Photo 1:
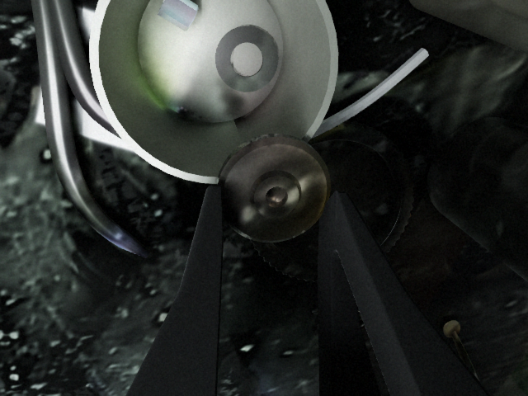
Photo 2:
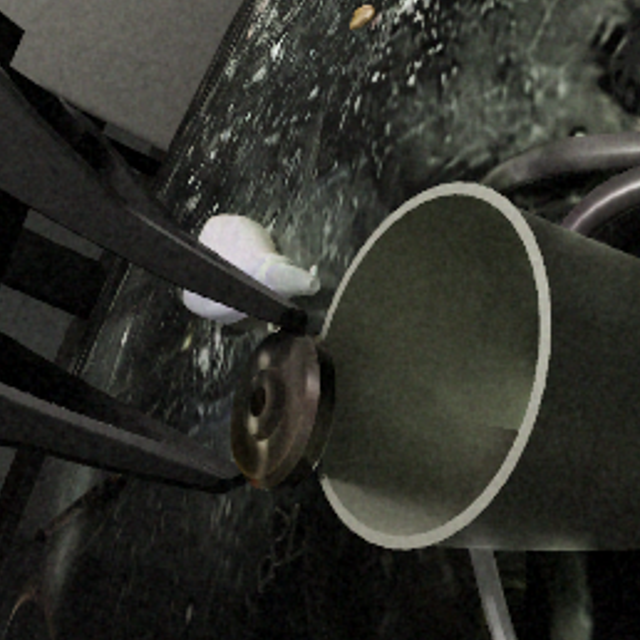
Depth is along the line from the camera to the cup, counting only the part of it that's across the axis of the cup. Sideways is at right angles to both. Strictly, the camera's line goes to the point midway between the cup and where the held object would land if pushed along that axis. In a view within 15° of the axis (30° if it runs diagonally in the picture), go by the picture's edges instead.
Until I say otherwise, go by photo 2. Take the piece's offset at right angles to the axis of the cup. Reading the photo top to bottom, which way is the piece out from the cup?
Toward the bottom
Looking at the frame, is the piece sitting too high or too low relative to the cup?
Too low
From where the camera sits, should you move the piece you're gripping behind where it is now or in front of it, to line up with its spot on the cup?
In front
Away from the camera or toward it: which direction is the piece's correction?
Toward the camera.
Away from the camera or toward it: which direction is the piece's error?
Away from the camera.
